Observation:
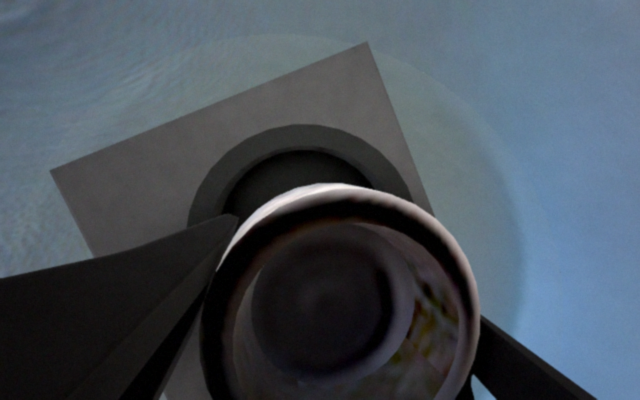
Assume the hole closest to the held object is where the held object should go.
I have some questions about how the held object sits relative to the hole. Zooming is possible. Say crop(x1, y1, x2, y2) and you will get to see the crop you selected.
crop(160, 30, 530, 400)
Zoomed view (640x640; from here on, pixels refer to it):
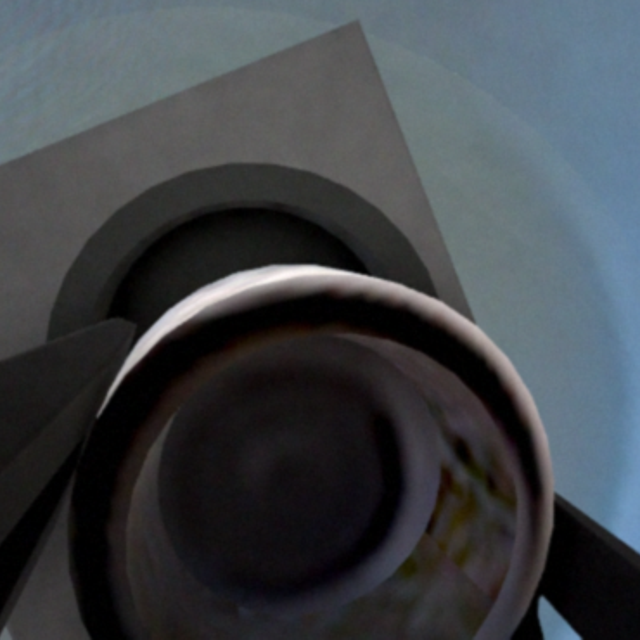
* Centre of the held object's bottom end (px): [294, 455]
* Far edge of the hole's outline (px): [291, 522]
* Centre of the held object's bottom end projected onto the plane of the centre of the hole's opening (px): [284, 424]
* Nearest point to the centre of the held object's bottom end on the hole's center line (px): [256, 388]
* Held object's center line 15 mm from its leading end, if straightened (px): [308, 504]

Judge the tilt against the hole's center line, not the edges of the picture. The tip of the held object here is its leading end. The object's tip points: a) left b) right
a

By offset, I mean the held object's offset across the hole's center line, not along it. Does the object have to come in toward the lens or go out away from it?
in

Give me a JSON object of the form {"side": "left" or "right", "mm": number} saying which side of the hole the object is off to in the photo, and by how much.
{"side": "right", "mm": 3}
